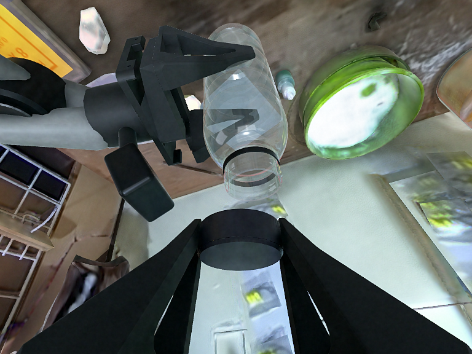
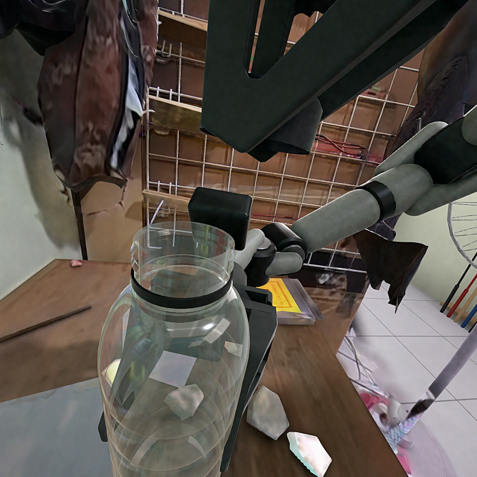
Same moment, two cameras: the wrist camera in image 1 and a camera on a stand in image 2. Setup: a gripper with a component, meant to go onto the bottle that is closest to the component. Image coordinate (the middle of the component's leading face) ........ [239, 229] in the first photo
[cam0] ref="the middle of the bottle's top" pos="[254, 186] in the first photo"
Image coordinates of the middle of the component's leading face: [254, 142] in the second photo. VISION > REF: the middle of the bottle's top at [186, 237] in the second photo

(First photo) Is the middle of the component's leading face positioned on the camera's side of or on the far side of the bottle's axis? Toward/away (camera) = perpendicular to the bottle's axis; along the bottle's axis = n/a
camera's side

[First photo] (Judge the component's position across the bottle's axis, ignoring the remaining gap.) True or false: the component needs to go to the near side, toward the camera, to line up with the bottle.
False

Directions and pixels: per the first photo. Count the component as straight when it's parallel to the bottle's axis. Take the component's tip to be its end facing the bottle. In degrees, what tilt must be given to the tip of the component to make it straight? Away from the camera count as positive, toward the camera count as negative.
-2°

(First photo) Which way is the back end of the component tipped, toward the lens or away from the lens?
Toward the lens

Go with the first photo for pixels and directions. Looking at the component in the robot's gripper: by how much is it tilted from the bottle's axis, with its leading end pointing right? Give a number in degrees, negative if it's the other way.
4

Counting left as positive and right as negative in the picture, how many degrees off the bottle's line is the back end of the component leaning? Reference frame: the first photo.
4°
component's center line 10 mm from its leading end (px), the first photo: [240, 249]
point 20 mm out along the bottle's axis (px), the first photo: [258, 214]
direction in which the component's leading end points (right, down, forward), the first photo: [-0.01, -0.78, 0.63]
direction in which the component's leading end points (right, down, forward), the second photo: [-0.20, 0.92, 0.32]
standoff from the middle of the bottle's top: 36 mm
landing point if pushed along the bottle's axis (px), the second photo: [239, 237]
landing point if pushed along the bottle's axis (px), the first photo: [234, 171]

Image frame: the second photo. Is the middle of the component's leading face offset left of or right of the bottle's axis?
right

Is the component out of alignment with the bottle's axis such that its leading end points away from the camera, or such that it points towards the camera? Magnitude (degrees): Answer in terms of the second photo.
3° towards

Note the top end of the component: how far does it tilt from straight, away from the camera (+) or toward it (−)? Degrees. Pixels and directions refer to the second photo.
3°
